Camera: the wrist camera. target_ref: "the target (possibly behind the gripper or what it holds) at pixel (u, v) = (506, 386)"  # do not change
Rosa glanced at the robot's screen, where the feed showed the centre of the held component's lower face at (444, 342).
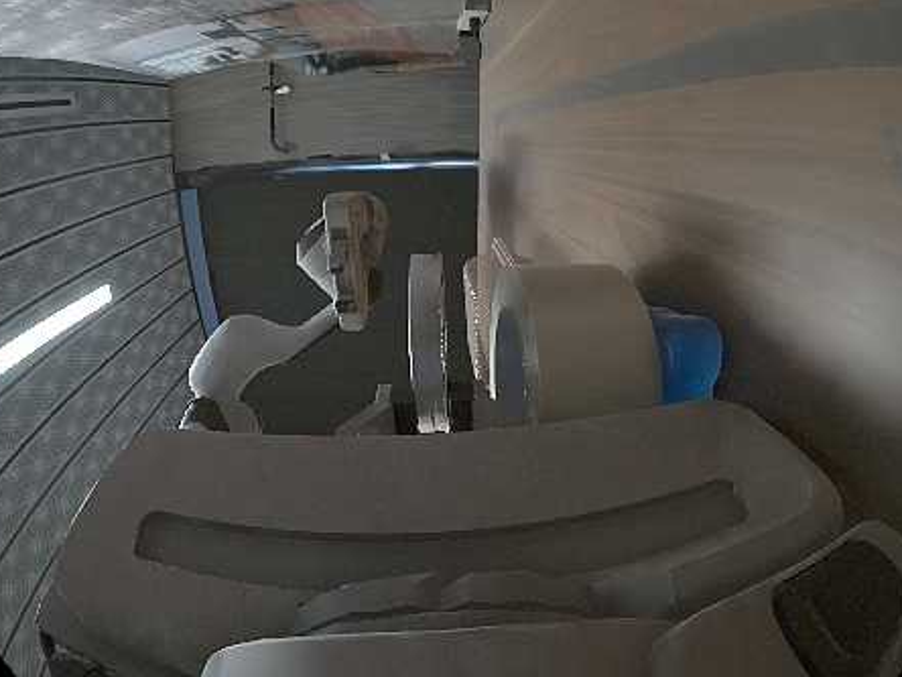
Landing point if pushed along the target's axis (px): (504, 340)
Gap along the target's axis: 28.9 mm
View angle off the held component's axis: 88.0 deg

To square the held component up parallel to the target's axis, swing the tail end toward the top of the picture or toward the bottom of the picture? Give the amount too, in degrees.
Up, 1.1 deg
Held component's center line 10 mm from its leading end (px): (423, 343)
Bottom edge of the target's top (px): (510, 502)

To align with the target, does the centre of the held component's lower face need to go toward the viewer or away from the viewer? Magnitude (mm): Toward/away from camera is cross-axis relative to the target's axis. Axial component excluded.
Can't tell exactly from this view: somewhere between 6.0 mm toward and 15.0 mm away. A closer look or another angle would help.
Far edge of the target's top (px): (489, 382)
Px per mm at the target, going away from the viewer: 0.4
